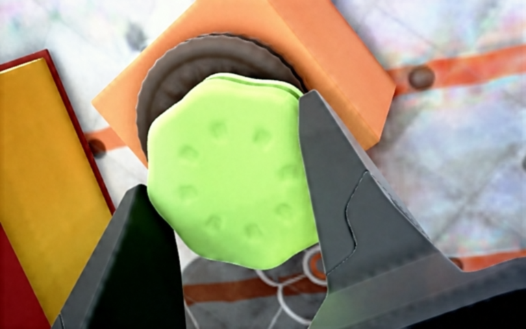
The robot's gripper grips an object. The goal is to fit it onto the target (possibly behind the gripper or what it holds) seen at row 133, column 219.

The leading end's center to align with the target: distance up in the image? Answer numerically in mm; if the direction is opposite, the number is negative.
+4.2
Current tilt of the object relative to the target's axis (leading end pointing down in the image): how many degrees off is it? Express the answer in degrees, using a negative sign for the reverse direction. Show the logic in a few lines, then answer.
Leading end at x=248, y=167
10 mm back along its center line: x=236, y=184
If it were straight, that would be at x=235, y=183
The difference has a component of 0.3 px down in the image
At about 4.13 px/mm, that's 0.3 / 4.13 = 0.1 mm
Its tail end leans asin(0.1 / 10) = 1° that way, so its leading end points up in the image
=> -1
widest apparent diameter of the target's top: 185 px
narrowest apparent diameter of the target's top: 164 px
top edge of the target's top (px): x=216, y=40
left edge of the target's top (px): x=134, y=125
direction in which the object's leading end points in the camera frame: [0.24, -0.37, 0.90]
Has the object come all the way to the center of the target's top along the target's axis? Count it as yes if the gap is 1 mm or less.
no
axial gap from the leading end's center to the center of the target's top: 9.6 mm
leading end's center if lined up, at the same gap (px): x=206, y=146
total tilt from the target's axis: 1 degree
